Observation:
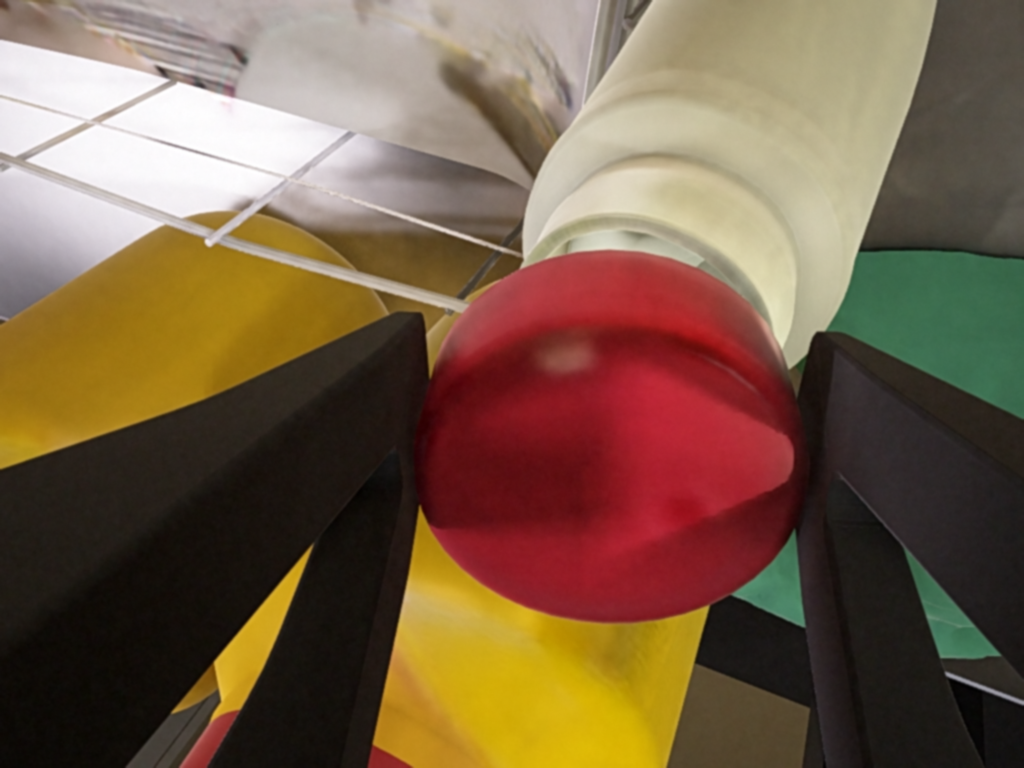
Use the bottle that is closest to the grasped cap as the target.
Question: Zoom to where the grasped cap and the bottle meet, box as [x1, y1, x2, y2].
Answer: [430, 50, 1000, 620]
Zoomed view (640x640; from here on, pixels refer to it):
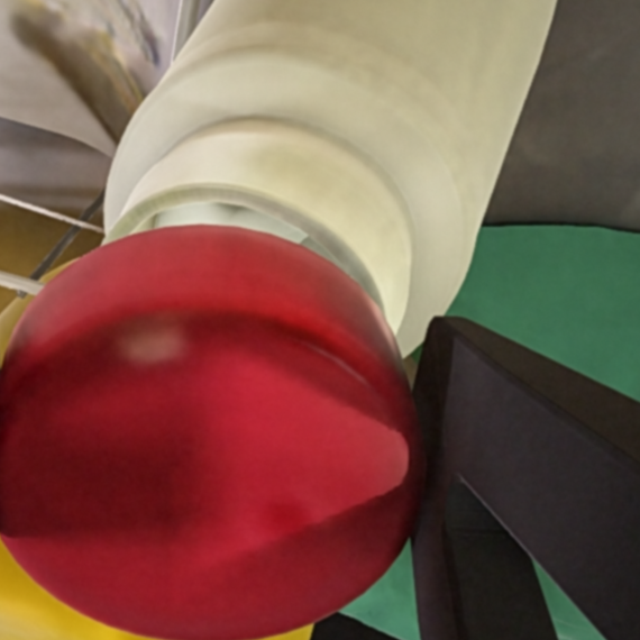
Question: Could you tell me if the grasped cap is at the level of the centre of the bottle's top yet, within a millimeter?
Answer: No
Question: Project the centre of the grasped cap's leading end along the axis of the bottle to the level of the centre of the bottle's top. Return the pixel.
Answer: [235, 332]
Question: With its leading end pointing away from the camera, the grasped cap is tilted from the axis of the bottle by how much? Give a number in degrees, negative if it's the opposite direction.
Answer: 8
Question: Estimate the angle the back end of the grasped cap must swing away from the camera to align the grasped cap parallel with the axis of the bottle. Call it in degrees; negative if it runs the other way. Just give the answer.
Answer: 8
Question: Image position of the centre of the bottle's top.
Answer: [227, 328]
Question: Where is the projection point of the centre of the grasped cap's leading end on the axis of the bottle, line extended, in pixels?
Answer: [190, 402]
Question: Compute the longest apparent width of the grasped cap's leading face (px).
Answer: 403 px
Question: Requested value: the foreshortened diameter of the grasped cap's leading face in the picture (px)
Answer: 328 px
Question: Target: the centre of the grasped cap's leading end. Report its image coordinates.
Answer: [198, 405]
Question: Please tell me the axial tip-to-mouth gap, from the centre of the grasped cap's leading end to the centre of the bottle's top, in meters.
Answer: 0.0135 m
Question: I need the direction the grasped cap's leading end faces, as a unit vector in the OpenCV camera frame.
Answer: [0.10, -0.55, 0.83]
